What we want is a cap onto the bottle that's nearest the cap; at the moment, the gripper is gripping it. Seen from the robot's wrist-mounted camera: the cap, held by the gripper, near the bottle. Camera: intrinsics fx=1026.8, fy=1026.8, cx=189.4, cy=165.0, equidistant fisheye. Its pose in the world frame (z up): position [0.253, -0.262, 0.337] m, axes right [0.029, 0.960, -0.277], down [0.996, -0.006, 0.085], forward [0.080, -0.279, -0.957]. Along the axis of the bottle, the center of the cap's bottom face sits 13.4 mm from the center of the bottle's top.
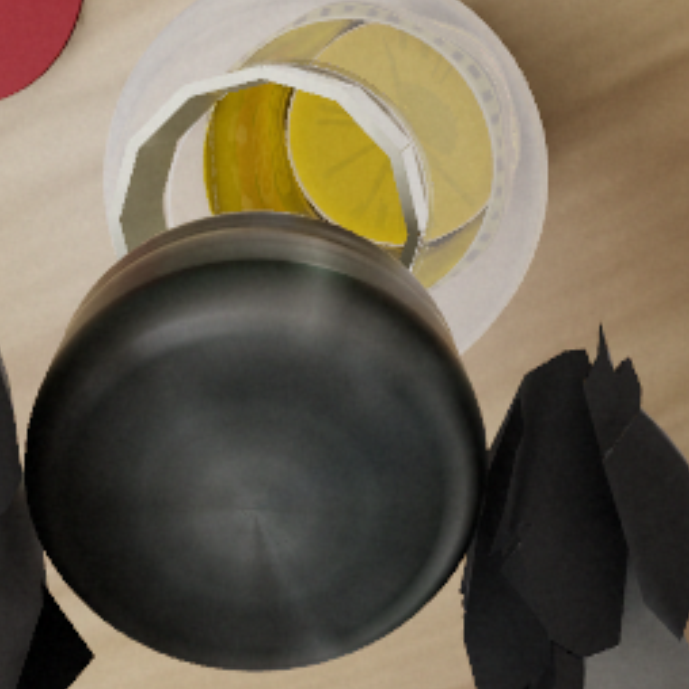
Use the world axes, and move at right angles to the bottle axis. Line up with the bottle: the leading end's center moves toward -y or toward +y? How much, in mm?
-y, 2.5 mm
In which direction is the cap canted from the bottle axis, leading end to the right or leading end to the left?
left
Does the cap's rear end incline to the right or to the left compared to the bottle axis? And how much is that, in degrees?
right, 11.8 degrees
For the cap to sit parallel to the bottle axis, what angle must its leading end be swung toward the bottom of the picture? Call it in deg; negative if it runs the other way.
+7.5
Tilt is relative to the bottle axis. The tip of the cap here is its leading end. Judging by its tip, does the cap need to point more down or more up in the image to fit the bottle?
down
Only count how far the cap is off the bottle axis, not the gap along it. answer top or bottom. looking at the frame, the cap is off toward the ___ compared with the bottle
bottom
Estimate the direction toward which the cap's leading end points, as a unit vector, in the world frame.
[-0.14, -0.20, -0.97]
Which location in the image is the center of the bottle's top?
(258, 226)
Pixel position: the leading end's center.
(257, 406)
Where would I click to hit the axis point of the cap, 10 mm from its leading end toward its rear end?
(256, 453)
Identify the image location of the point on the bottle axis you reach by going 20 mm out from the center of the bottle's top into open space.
(212, 257)
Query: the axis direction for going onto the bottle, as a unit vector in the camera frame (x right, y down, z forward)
[0.28, -0.08, 0.96]
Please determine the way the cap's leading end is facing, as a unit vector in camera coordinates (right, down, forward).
[0.07, -0.22, 0.97]
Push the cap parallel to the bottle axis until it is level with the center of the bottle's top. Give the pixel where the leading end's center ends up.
(283, 370)
